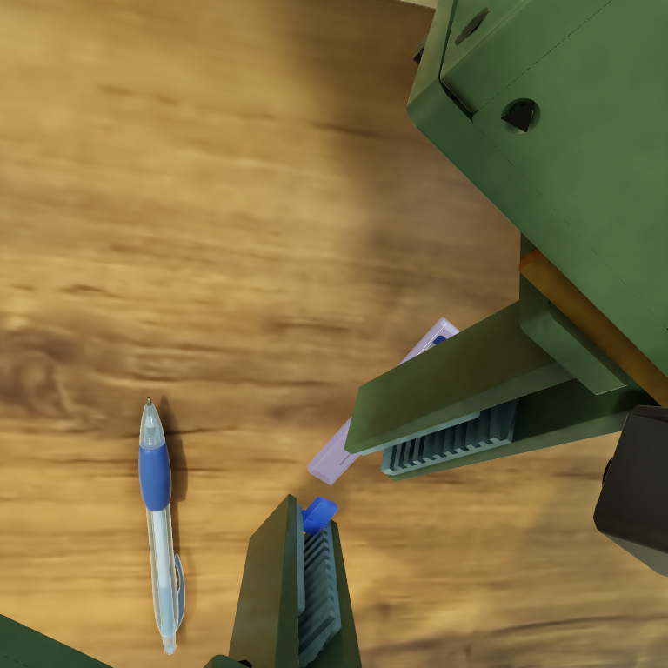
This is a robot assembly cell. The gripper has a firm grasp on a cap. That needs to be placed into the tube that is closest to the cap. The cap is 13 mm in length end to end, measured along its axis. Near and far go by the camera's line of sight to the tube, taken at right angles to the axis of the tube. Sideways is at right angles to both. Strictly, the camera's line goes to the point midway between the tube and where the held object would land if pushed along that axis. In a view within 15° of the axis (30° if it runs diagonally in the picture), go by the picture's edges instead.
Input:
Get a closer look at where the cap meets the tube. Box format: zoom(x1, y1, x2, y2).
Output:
zoom(270, 450, 370, 550)
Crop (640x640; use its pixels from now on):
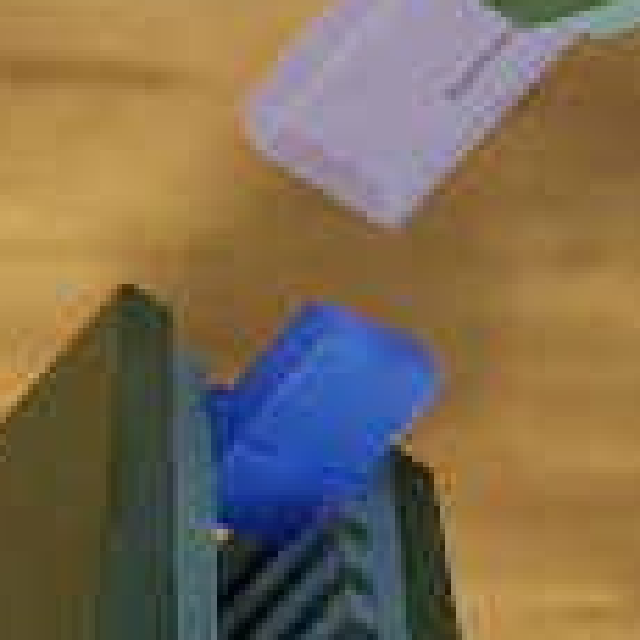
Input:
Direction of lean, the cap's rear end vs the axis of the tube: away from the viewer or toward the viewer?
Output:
Toward
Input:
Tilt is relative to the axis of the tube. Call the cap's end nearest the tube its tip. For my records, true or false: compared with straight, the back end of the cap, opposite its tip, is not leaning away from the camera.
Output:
True
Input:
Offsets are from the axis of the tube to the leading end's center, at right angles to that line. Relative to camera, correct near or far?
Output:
Far
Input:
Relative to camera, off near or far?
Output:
Near
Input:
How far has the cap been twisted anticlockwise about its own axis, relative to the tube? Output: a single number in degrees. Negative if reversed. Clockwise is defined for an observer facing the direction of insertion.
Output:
-13
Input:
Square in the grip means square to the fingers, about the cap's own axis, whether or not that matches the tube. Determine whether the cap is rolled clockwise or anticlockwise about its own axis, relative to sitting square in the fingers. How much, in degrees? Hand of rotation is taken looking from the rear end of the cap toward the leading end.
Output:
Clockwise, 21 degrees
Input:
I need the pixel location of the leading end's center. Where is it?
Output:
(377, 336)
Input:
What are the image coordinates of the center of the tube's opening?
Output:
(317, 163)
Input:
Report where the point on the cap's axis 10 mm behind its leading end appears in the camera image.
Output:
(263, 472)
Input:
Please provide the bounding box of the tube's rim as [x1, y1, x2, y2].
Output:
[247, 104, 387, 222]
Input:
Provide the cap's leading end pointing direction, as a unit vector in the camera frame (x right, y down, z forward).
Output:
[0.62, -0.77, -0.11]
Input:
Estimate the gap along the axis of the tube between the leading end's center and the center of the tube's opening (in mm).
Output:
3.3 mm
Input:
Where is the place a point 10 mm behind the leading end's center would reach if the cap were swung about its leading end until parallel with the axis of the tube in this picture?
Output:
(261, 459)
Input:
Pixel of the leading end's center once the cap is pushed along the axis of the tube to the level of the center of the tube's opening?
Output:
(416, 295)
